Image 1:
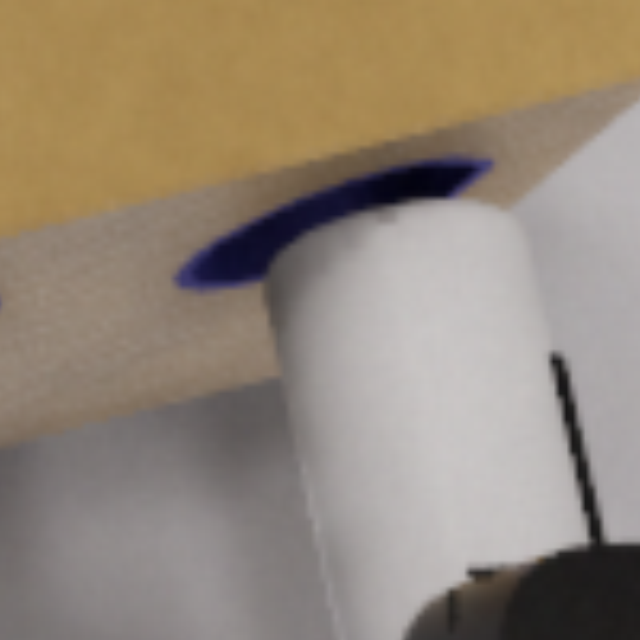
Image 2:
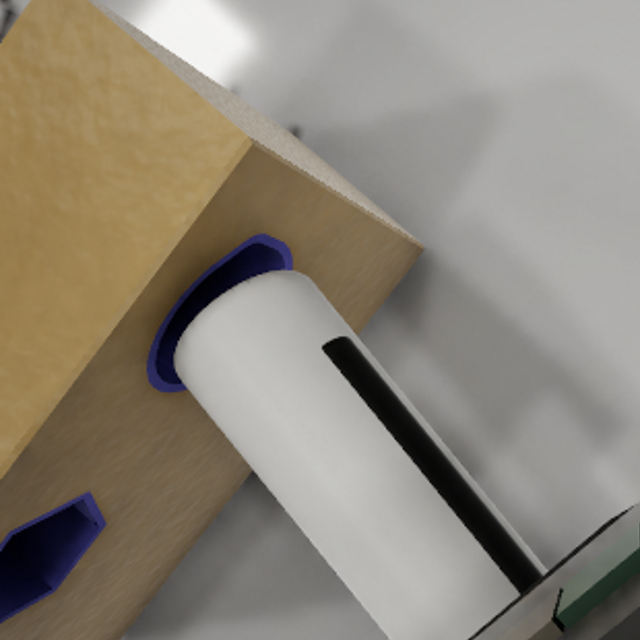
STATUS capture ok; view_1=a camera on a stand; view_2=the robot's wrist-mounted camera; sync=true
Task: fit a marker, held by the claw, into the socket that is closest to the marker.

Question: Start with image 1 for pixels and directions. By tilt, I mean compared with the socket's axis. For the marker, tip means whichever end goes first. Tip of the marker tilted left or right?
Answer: Right
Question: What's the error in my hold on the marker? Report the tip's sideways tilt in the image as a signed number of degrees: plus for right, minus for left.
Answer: 8.3°
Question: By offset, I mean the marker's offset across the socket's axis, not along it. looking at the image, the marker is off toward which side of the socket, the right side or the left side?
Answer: the right side
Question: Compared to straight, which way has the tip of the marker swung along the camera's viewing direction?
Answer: Away from the camera
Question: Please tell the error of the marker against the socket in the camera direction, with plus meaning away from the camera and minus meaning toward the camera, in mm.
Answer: -2.2 mm
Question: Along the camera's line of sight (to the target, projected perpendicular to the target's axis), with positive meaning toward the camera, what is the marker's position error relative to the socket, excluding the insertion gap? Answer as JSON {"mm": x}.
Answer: {"mm": 2.2}
